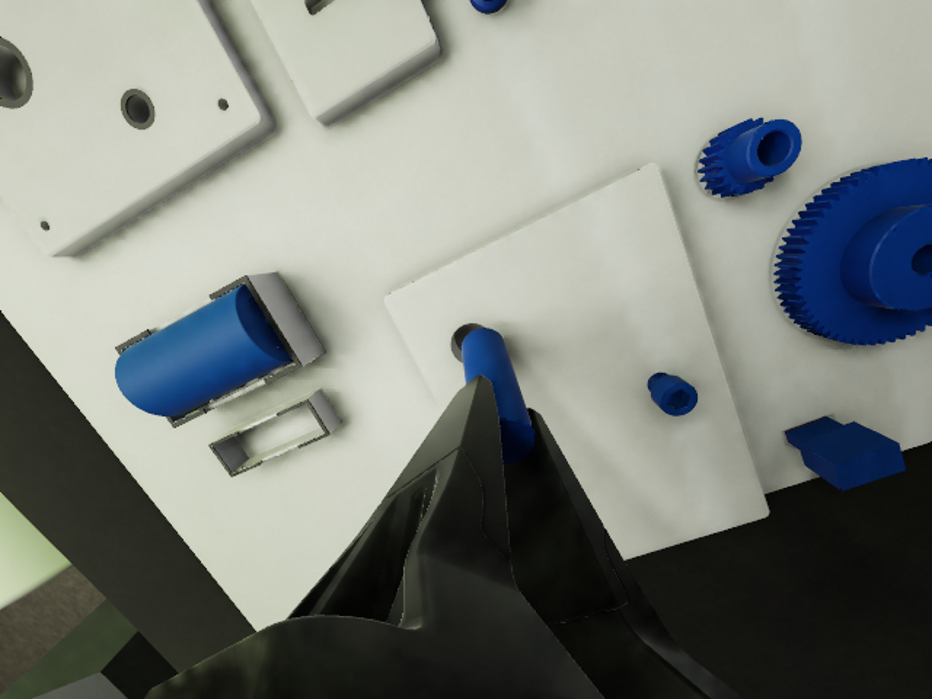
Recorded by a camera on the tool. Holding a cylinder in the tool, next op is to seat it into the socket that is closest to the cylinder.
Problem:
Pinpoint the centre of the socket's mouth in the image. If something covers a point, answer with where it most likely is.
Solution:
(472, 345)
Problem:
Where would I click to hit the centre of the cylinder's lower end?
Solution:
(483, 346)
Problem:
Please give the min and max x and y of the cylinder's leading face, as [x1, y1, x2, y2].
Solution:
[461, 327, 504, 364]
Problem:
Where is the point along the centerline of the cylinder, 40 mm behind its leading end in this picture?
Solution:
(499, 419)
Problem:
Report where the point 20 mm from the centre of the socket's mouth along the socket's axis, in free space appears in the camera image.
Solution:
(469, 360)
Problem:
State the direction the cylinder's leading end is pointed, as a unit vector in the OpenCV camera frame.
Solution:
[-0.07, -0.50, 0.86]
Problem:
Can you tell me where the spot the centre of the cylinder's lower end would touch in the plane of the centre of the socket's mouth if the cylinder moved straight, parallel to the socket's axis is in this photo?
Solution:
(483, 343)
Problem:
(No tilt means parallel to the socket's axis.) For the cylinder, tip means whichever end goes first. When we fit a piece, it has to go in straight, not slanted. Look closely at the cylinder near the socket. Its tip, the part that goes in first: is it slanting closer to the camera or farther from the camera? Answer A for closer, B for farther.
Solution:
A
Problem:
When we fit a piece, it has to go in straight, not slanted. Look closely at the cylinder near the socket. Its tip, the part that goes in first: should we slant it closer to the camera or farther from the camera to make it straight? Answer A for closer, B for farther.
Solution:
B
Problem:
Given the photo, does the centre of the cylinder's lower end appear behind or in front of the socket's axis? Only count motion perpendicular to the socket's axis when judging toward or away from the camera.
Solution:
In front
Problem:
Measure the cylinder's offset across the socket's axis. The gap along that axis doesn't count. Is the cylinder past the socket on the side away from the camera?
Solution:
No
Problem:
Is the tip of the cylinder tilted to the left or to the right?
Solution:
The tip is tilted to the left.
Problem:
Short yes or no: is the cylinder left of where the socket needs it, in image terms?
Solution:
No
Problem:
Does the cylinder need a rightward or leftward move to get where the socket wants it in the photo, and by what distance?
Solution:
Leftward, 4.0 mm
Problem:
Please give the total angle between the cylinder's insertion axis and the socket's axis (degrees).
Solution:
16°
